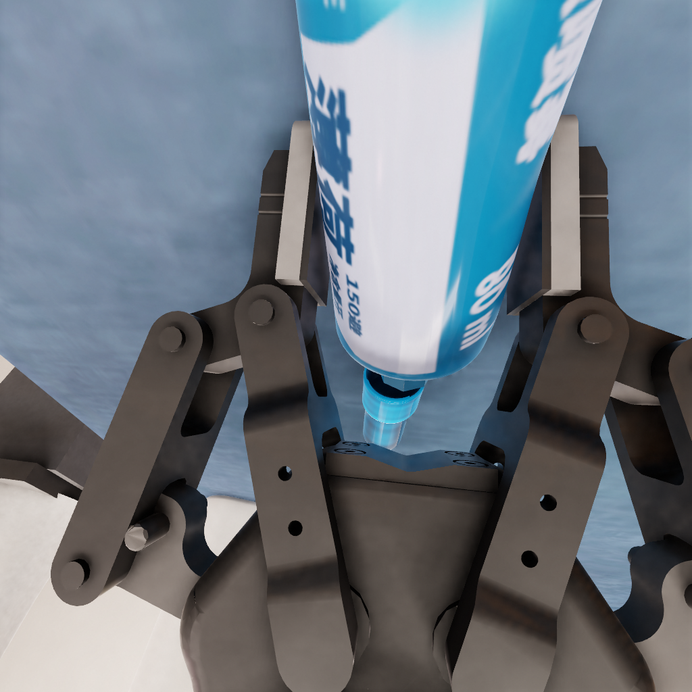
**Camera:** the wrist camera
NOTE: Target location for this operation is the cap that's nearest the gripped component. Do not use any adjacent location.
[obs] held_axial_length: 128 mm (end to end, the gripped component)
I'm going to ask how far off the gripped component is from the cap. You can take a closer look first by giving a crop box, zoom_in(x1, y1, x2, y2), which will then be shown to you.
zoom_in(290, 120, 570, 400)
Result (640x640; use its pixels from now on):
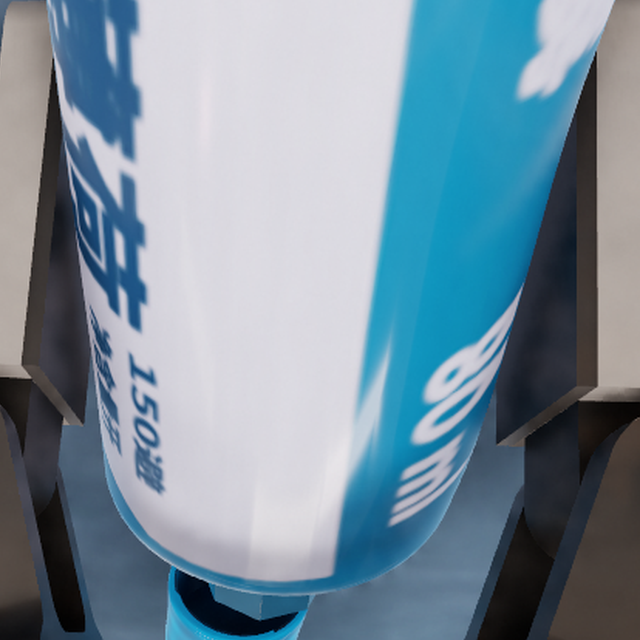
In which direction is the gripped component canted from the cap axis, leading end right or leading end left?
right
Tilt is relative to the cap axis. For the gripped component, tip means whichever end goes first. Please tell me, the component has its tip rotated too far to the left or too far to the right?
Too far to the right.
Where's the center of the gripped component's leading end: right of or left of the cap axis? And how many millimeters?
right, 3.1 mm
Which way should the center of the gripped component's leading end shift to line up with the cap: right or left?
left
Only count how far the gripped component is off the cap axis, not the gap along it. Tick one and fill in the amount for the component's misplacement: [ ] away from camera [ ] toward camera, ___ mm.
Toward camera, 1.7 mm
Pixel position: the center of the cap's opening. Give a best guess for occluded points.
(240,580)
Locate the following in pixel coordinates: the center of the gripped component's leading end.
(263,568)
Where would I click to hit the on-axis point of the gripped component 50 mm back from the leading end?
(290,290)
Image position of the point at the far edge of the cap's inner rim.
(251,532)
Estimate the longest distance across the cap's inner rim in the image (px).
129 px
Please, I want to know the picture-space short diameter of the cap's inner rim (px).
101 px
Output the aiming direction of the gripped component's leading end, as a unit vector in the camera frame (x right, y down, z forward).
[0.06, 0.64, 0.76]
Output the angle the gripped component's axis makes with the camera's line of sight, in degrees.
37°
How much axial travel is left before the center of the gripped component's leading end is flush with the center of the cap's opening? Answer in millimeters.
6.7 mm
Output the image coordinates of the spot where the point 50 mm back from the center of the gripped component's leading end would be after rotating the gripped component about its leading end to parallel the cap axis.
(328,291)
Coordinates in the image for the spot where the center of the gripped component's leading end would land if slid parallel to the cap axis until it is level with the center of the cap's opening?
(257,593)
